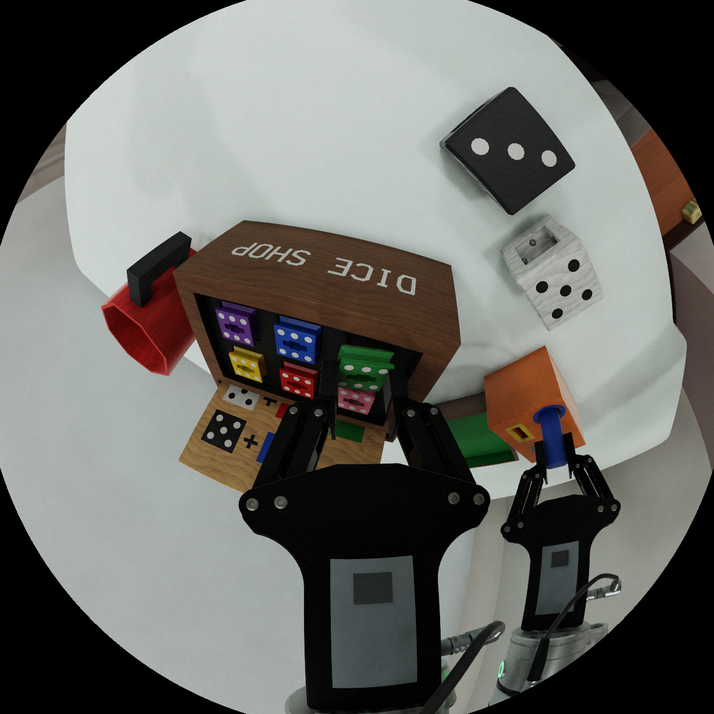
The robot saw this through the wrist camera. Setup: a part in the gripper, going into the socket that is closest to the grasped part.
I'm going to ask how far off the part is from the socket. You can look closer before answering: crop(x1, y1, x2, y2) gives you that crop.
crop(300, 280, 450, 430)
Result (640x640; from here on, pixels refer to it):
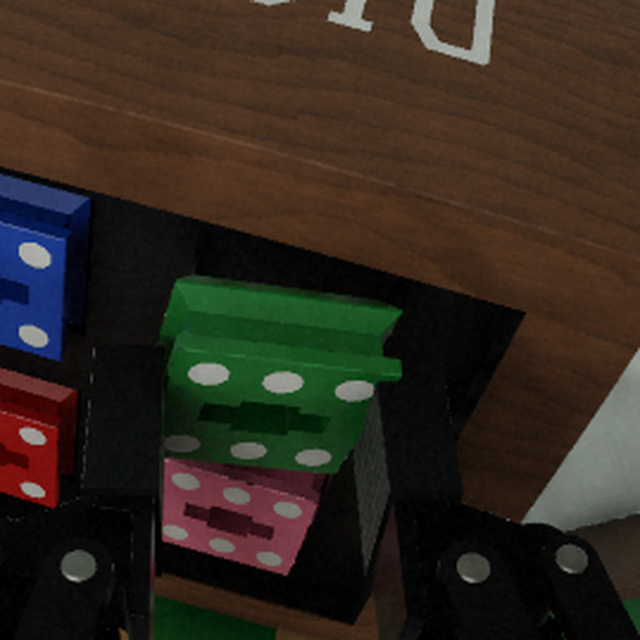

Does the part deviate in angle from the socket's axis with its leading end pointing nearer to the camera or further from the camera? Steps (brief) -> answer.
If it were straight, the part would be seen about 50° from end-on
It's seen about 57° from end-on
Its tail end leans 57 - 50 = 7° further from the camera, so its leading end points nearer to the camera
Final answer: Nearer

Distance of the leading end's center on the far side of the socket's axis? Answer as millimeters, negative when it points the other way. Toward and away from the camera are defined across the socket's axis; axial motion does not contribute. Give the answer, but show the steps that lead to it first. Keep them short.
Leading end at (263, 339), socket at (285, 326)
Gap along the axis ≈ 12.9 mm
Pushed straight in, it lands at (284, 266)
Its miss has a component of 58.2 px nearer to the camera
Scale that way ≈ 5.12 px/mm
Offset = 58.2 / 5.12 = 11.4 mm
Final answer: -11.4

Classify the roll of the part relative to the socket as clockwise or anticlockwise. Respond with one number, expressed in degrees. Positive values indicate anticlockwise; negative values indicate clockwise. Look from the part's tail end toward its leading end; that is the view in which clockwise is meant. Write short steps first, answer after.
Across its leading end, its midline runs from (163, 326) to (359, 351)
Matched to the socket, that would run from (162, 331) to (361, 346)
So it's rolled about 5° clockwise
Final answer: -5

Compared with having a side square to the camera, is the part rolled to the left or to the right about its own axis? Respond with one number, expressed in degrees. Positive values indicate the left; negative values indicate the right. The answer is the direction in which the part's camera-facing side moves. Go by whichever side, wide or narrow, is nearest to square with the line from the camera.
-14

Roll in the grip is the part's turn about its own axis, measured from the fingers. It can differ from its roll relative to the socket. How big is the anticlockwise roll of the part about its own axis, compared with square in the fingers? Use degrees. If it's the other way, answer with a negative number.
-10

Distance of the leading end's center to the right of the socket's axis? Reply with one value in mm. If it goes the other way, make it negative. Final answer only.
-2.2

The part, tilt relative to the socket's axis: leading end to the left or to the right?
Left
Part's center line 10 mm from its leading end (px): (264, 411)
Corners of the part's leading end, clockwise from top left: (182, 266), (392, 295), (330, 399), (147, 378)
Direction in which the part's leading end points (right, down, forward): [0.00, -0.83, 0.56]
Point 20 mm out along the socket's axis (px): (253, 442)
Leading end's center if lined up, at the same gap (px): (265, 399)
